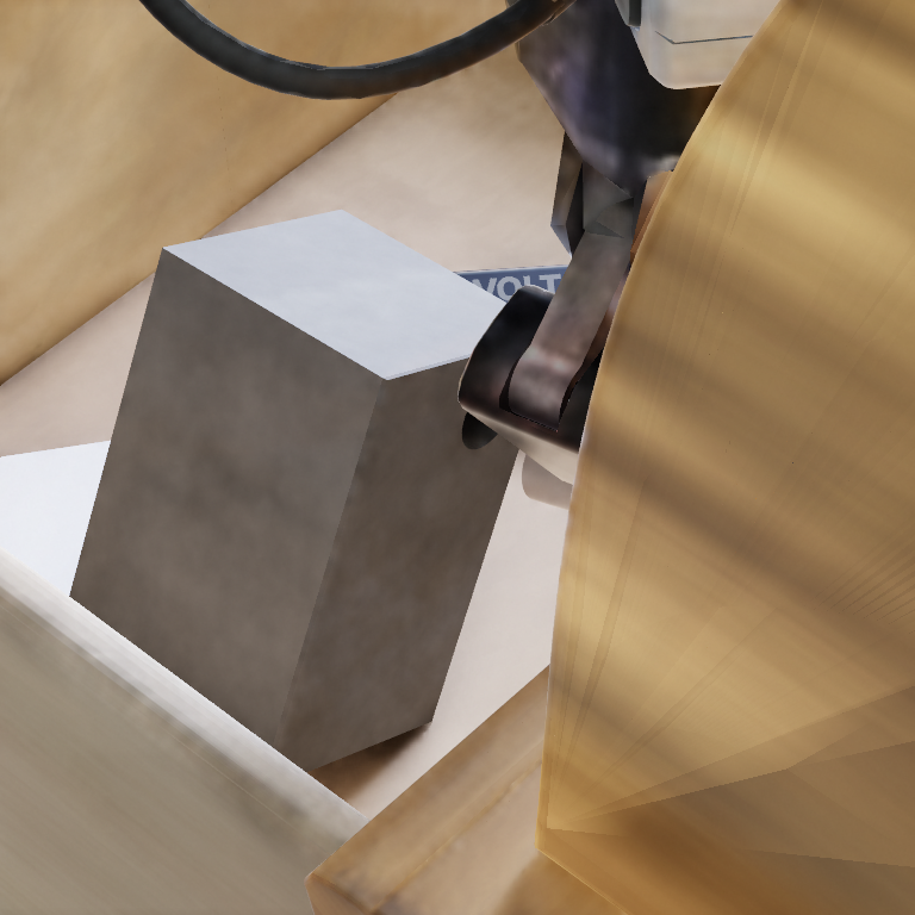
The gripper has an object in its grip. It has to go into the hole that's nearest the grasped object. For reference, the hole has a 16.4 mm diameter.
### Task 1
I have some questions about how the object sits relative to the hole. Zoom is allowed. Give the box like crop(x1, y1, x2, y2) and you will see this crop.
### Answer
crop(410, 350, 610, 550)
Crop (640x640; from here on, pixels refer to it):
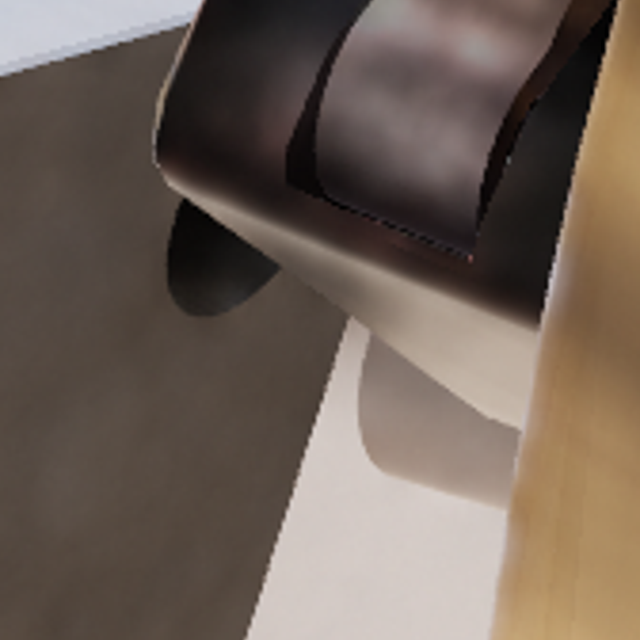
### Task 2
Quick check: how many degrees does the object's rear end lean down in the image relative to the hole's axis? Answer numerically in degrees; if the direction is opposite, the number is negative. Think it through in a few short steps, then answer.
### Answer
Leading end at (401, 354)
10 mm back along its center line: (545, 399)
If it were straight, that would be at (533, 432)
The difference has a component of 34.4 px up in the image
At about 17.09 px/mm, that's 34.4 / 17.09 = 2.0 mm
Its rear end leans asin(2.0 / 10) = 12° that way, so its leading end points down in the image
Answer: -12
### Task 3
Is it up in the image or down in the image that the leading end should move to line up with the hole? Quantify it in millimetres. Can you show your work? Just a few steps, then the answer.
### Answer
Leading end at (401, 354), hole at (256, 193)
Gap along the axis ≈ 11.2 mm
Pushed straight in, it lands at (255, 268)
Its miss has a component of 64.7 px down in the image
Scale that way ≈ 16.9 px/mm
Offset = 64.7 / 16.9 = 3.8 mm
Answer: 3.8 mm up
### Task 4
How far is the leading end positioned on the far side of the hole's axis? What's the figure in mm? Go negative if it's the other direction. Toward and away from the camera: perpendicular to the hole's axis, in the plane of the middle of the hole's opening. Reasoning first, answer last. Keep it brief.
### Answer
Leading end at (401, 354), hole at (256, 193)
Gap along the axis ≈ 11.2 mm
Pushed straight in, it lands at (255, 268)
Its miss has a component of 37.8 px away from the camera
Scale that way ≈ 7.77 px/mm
Offset = 37.8 / 7.77 = 4.9 mm
Answer: +4.9
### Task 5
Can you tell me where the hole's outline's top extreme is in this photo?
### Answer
(326, 73)
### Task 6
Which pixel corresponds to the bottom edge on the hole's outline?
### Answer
(185, 313)
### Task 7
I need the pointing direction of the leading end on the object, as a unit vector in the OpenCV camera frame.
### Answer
[-0.83, -0.26, 0.50]
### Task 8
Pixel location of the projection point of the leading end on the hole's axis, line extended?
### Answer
(403, 280)
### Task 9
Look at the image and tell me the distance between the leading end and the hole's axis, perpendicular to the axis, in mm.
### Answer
6.2
